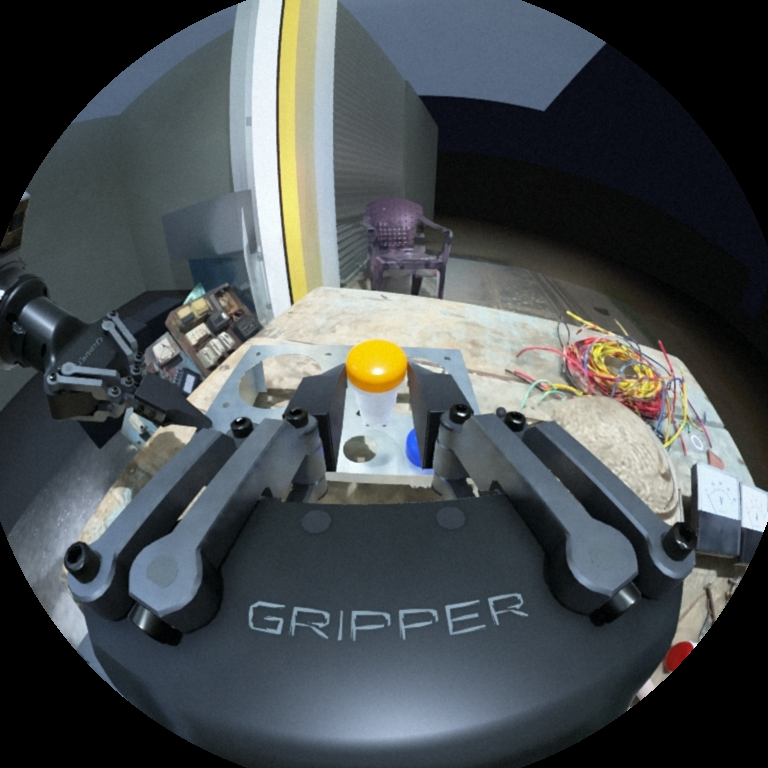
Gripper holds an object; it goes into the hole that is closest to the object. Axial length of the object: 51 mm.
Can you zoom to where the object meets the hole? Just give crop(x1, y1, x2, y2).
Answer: crop(300, 340, 490, 530)
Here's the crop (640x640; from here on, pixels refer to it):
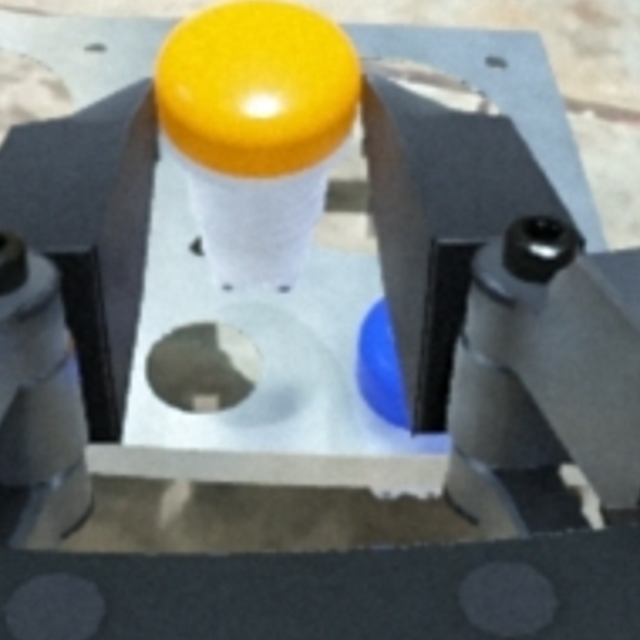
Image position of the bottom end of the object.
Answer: (256, 268)
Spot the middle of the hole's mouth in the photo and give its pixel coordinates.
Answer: (202, 365)
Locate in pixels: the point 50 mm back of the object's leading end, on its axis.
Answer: (257, 50)
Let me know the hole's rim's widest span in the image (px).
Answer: 119 px
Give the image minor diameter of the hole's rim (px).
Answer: 94 px
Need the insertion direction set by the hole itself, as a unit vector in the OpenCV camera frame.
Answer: [-0.02, 0.77, 0.64]
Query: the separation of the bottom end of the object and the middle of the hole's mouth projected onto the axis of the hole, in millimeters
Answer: 20 mm
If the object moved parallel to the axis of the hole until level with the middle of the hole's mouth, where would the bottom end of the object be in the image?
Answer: (257, 343)
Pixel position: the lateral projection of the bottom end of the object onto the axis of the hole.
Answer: (196, 291)
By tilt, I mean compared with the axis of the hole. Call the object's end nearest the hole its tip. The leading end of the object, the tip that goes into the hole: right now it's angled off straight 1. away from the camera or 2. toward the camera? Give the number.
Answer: 1
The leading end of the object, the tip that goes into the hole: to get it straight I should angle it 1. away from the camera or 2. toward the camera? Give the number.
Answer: 2
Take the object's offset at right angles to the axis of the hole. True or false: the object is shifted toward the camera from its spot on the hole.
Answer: False
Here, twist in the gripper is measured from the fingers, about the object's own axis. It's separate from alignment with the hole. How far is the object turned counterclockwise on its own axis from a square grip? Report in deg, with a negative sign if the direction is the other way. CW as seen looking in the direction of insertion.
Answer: -2.8
